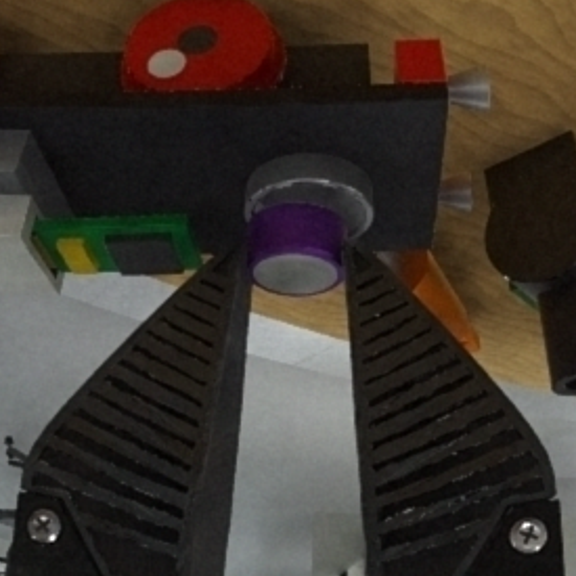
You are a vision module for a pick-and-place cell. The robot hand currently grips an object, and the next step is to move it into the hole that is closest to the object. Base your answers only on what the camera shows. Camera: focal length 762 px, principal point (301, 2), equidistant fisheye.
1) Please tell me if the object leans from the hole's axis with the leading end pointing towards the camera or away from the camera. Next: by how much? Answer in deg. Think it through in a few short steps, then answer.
Leading end at (296, 227)
10 mm back along its center line: (295, 275)
If it were straight, that would be at (295, 275)
The difference has a component of 0.2 px towards the camera
At about 2.68 px/mm, that's 0.2 / 2.68 = 0.1 mm
Its tail end leans asin(0.1 / 10) = 1° that way, so its leading end points away from the camera
So: Away, 1°

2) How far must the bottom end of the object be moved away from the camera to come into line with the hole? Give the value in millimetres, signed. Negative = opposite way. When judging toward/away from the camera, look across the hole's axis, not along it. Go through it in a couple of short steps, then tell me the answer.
Leading end at (296, 227), hole at (308, 216)
Gap along the axis ≈ 0.2 mm
Pushed straight in, it lands at (296, 226)
Its miss has a component of 9.9 px away from the camera
Scale that way ≈ 2.94 px/mm
Offset = 9.9 / 2.94 = 3.4 mm
So: -3.4

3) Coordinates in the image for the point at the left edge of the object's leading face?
(247, 225)

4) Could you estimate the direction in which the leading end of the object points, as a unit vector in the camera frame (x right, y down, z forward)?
[0.02, -0.65, 0.76]
